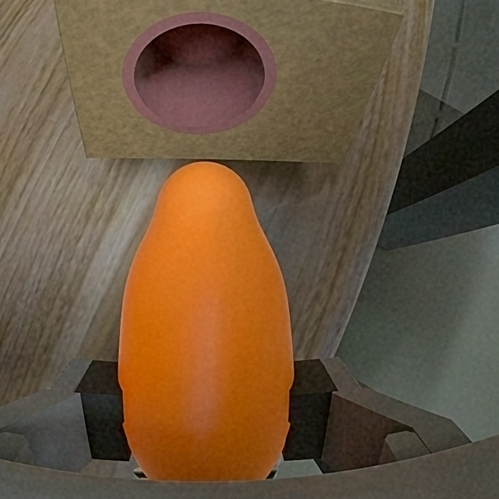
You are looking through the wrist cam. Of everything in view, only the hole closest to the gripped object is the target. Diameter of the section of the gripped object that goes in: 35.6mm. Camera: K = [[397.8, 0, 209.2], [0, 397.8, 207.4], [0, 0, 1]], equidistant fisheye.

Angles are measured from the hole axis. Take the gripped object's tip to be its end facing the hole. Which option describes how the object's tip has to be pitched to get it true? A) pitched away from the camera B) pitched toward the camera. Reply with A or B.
A
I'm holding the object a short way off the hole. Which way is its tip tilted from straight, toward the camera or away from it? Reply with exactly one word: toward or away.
toward
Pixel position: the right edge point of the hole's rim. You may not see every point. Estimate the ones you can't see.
(264, 79)
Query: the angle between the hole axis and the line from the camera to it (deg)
37.0°
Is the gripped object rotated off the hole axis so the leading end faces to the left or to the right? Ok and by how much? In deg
Right, 1.5°
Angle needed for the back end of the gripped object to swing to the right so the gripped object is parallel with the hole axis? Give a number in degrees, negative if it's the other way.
1.5
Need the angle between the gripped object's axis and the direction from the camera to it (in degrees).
72.6°
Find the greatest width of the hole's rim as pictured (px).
131 px
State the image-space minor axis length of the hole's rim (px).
103 px
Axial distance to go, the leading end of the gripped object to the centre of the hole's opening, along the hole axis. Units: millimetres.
32 mm
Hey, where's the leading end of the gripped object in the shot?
(204, 163)
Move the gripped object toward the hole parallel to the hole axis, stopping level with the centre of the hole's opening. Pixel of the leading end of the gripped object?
(201, 79)
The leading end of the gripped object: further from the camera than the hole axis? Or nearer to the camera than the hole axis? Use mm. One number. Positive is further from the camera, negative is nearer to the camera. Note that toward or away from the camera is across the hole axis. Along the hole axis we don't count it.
0
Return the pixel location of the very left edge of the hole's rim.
(134, 83)
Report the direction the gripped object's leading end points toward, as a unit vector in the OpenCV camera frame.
[-0.01, -0.98, 0.19]
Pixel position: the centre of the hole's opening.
(199, 80)
